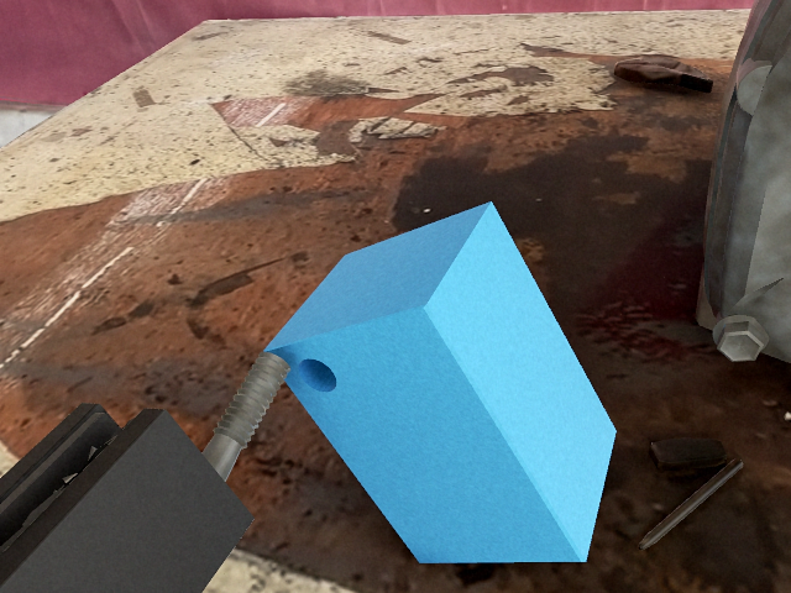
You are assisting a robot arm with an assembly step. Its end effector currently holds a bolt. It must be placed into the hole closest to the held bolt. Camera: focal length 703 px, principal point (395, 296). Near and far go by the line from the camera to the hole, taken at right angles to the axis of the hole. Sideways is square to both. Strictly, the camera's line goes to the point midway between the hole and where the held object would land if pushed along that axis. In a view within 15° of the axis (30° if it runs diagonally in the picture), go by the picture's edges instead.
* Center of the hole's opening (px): (317, 375)
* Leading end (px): (274, 362)
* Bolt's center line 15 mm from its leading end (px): (240, 420)
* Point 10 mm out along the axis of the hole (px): (295, 405)
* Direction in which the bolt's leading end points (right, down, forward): [0.38, -0.76, 0.53]
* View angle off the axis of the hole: 52°
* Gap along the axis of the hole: 4.9 mm
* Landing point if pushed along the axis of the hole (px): (286, 348)
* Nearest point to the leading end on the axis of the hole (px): (306, 390)

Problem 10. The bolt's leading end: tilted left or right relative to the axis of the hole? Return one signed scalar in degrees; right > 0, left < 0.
-8

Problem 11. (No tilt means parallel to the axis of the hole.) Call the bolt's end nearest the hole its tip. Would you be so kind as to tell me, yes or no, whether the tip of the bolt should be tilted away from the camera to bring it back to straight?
Yes

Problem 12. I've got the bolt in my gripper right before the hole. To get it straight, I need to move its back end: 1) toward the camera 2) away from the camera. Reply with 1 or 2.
1
